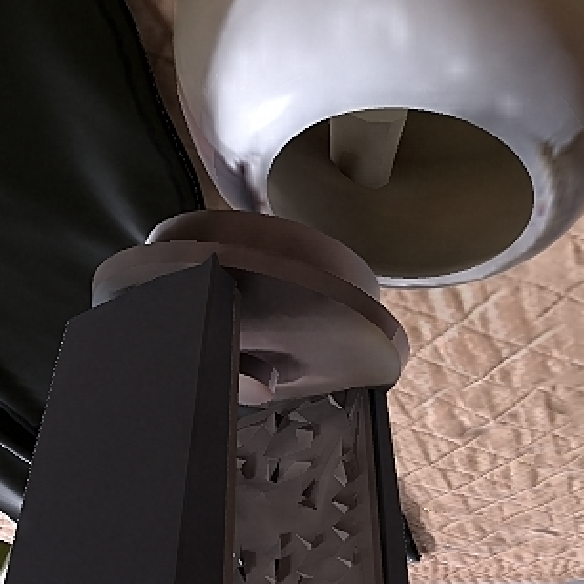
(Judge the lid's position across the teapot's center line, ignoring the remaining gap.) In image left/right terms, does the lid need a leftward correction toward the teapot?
No
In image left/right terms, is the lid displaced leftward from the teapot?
Yes
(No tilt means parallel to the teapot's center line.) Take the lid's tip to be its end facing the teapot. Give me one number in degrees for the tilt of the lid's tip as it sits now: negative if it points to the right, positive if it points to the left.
-2.4°
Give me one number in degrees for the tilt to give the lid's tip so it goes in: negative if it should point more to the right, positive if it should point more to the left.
+2.4°
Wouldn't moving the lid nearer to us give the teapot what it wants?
Yes
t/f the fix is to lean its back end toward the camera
true
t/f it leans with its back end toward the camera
false
